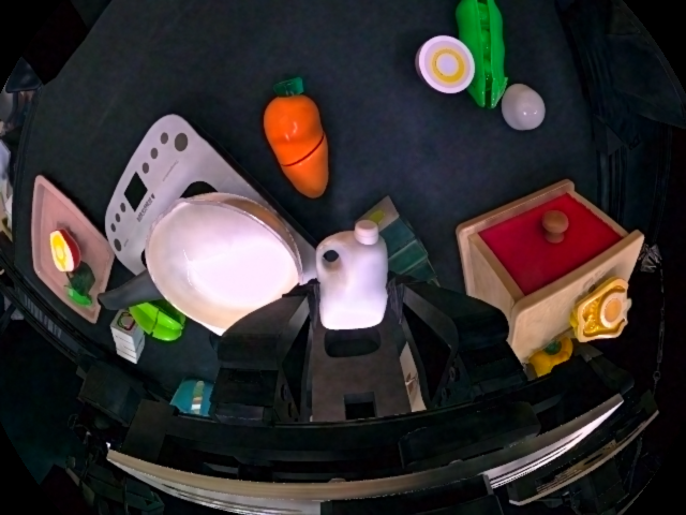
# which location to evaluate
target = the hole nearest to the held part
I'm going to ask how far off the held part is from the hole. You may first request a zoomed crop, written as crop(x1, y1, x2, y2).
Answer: crop(260, 170, 510, 420)
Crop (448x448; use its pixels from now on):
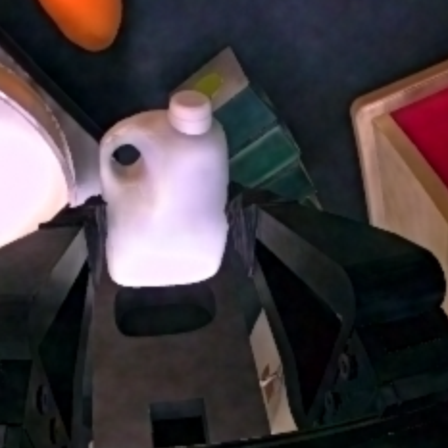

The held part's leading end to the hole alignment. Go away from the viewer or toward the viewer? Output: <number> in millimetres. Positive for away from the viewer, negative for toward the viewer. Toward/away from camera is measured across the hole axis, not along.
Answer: 6

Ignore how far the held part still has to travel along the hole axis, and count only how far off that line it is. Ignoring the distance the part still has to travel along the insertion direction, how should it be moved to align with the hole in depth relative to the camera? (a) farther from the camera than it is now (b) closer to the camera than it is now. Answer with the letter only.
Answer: a

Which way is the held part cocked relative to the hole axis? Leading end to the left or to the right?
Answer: left

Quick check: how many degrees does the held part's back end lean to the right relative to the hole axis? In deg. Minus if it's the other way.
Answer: 4
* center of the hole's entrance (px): [164, 306]
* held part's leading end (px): [163, 258]
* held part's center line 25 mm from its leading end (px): [165, 210]
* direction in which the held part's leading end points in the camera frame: [0.00, 0.79, 0.61]
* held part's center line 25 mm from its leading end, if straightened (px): [160, 210]
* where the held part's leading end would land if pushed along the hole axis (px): [167, 317]
